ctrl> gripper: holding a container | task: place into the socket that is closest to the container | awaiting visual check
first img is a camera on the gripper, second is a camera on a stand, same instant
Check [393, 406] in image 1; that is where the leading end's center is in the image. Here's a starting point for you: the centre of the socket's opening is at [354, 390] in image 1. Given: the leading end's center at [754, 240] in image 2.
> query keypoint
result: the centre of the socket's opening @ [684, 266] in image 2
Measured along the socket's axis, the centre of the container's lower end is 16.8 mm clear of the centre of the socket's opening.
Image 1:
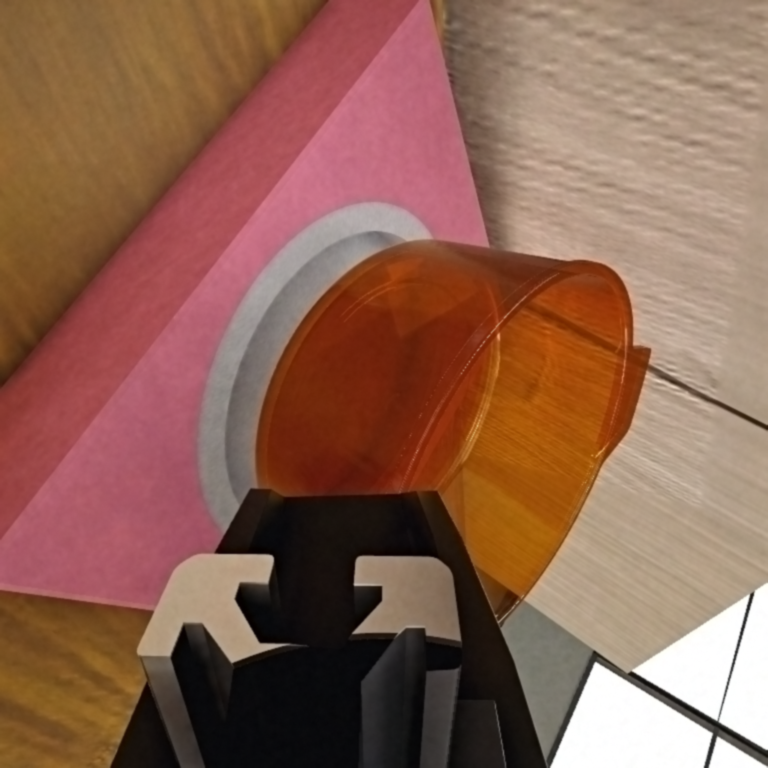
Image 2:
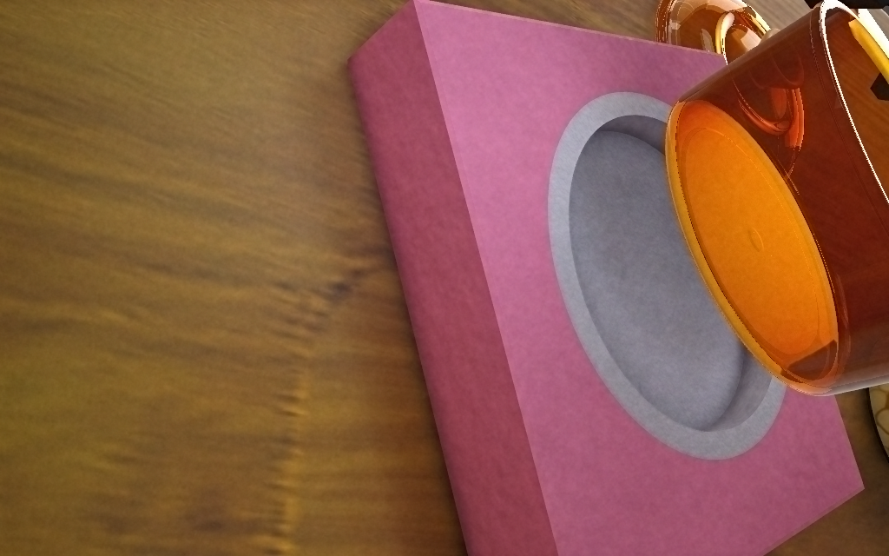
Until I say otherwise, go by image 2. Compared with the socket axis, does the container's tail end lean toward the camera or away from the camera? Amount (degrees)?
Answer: away, 8°

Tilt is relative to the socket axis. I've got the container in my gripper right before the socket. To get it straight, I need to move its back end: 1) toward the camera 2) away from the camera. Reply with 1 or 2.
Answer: 1
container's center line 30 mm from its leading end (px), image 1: [495, 459]
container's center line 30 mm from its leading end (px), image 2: [879, 188]
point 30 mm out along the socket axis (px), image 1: [447, 432]
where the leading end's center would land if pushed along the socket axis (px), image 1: [341, 383]
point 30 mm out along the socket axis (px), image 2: [793, 229]

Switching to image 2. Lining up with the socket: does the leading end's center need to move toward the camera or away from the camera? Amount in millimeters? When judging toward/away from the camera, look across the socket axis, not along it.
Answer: toward, 6.7 mm
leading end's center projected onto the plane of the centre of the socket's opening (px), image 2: [696, 259]
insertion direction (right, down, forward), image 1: [-0.79, -0.34, 0.51]

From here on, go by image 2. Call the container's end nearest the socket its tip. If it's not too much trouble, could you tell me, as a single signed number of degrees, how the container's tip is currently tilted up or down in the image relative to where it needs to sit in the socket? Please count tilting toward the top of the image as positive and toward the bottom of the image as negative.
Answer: -4°

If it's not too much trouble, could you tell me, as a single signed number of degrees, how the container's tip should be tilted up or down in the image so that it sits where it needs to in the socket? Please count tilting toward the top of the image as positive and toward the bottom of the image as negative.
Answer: +4°

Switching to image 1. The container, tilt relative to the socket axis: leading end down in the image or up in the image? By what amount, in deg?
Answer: up, 3°

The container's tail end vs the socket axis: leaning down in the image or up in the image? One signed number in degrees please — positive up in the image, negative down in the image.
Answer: -3

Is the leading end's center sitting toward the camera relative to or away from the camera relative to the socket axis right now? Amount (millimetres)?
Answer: toward, 6.7 mm

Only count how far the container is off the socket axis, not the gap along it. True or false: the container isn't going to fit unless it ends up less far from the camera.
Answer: False

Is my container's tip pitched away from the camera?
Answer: Yes.
